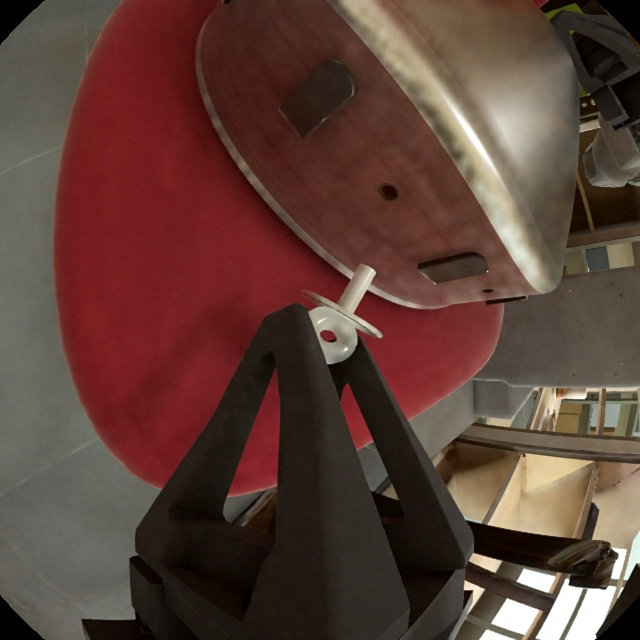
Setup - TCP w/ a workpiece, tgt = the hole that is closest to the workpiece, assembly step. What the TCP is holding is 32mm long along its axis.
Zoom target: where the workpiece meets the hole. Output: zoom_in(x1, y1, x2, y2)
zoom_in(230, 180, 440, 390)
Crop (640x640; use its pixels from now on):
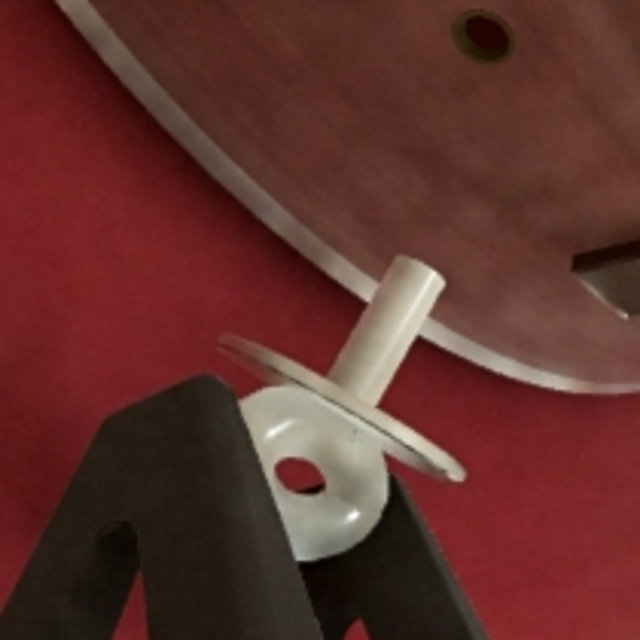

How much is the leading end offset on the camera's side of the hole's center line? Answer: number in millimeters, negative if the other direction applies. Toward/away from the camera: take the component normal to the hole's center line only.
-2.9

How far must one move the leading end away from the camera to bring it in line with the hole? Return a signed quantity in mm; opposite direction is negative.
-2.9

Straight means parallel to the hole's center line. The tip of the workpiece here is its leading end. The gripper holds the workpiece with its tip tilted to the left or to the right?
The tip is tilted to the right.

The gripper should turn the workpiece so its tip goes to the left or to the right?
So the tip goes to the left.

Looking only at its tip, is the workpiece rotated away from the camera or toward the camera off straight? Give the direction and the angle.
Toward the camera, 22°

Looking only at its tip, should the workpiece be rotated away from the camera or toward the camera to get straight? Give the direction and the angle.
Away from the camera, 22°

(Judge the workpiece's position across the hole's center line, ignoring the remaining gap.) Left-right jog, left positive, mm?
5.2 mm

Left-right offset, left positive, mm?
-5.2 mm
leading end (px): [419, 270]
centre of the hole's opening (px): [482, 39]
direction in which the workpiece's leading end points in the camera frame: [0.50, -0.87, 0.01]
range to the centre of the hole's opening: 10.9 cm
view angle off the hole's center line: 39°
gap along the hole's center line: 33.0 mm
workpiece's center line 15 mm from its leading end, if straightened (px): [360, 391]
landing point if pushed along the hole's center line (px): [513, 74]
